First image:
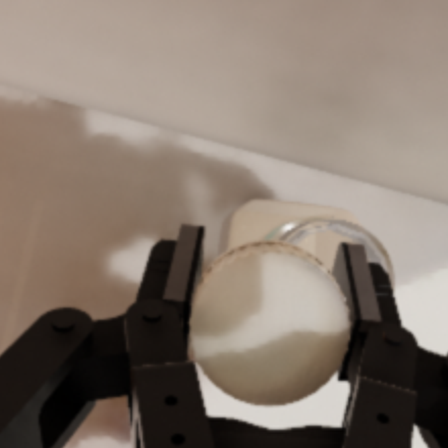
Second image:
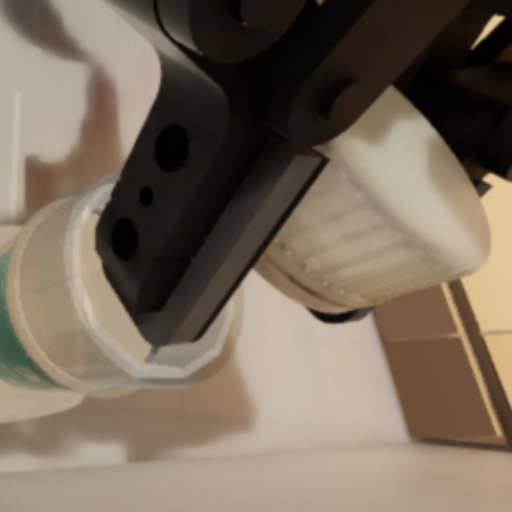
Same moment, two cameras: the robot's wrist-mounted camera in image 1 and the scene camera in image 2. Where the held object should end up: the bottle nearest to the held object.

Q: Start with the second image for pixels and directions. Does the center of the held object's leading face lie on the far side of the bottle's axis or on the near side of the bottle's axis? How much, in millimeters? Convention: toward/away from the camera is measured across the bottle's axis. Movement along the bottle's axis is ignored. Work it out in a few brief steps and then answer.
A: The second image: leading end at (283, 198), bottle at (158, 269)
The first image: leading end at (267, 313), bottle at (332, 283)
Let g be the gap along the axis, d the offset away from the second image's camera, and s the offset downward in the second image
s ≈ -4.1 mm
In the second image it looks 25.3 mm out along the axis: 0.66 g + 0.75 d + 0.03 s = 25.3
In the first image it looks -13.9 mm out along the axis: 0.22 g - 0.86 d - 0.45 s = -13.9
Solving: g = 13.7 mm, d = 21.8 mm
Answer: 21.8 mm to the far side

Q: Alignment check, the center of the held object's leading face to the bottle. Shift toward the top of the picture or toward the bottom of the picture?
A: Down

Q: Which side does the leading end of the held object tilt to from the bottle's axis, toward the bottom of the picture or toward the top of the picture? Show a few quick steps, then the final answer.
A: Leading end at (283, 198)
10 mm back along its center line: (336, 171)
If it were straight, that would be at (337, 177)
The difference has a component of 6.3 px toward the top of the picture
At about 6.38 px/mm, that's 6.3 / 6.38 = 1.0 mm
Its back end leans asin(1.0 / 10) = 6° that way, so its leading end points toward the bottom of the picture
Answer: Down

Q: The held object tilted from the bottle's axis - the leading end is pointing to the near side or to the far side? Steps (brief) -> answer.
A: Leading end at (283, 198)
10 mm back along its center line: (336, 171)
If it were straight, that would be at (337, 177)
The difference has a component of 2.4 px to the far side
At about 3.31 px/mm, that's 2.4 / 3.31 = 0.7 mm
Its back end leans asin(0.7 / 10) = 4° that way, so its leading end points to the near side
Answer: Near side
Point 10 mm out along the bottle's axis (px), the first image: (339, 286)
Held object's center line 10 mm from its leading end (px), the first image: (269, 322)
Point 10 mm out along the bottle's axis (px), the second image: (198, 256)
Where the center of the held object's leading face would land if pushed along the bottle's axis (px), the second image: (226, 220)
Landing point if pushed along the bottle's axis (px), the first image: (262, 308)
